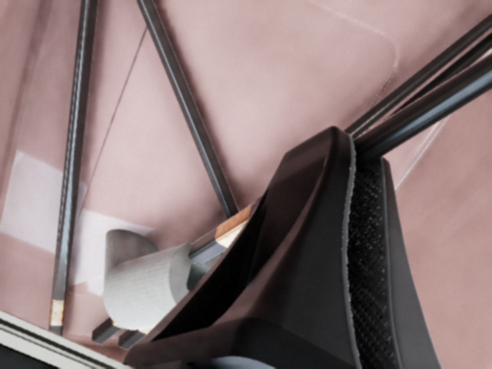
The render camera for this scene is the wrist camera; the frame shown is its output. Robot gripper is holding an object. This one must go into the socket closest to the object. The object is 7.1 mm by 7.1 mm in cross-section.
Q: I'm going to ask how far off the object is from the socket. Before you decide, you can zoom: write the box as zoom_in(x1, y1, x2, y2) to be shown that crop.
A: zoom_in(100, 180, 230, 310)
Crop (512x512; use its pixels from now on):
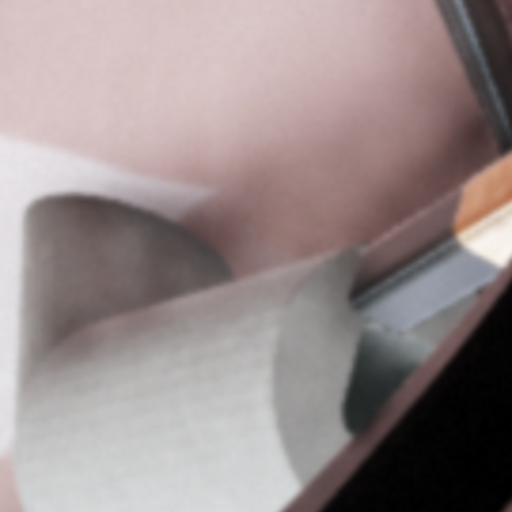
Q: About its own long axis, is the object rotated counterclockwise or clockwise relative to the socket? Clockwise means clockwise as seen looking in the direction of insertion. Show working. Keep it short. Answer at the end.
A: Across its leading end, its midline runs from (351, 275) to (413, 309)
Matched to the socket, that would run from (350, 279) to (414, 306)
So it's rolled about 6° clockwise
Answer: Clockwise
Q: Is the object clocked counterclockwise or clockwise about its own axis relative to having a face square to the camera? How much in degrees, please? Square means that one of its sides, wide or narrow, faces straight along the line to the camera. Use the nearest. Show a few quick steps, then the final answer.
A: Across its leading end, its midline runs from (351, 275) to (413, 309)
Square to the camera, that would run from (362, 260) to (402, 325)
So it's rolled about 35° counterclockwise
Answer: Counterclockwise, 35°
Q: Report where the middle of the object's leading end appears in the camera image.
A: (382, 292)
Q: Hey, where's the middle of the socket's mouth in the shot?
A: (399, 393)
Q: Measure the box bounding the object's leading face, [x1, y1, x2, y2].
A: [341, 244, 422, 341]
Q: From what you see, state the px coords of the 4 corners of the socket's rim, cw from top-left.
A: (366, 312), (459, 359), (433, 474), (336, 430)
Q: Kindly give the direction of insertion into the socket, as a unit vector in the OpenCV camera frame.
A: [-0.67, 0.26, 0.70]
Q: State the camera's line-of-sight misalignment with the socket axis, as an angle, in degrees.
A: 38°
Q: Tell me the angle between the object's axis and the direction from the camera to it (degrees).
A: 38°
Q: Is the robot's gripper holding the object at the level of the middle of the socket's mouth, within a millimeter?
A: Yes
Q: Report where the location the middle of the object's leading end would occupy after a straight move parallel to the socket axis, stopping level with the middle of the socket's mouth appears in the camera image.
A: (378, 294)
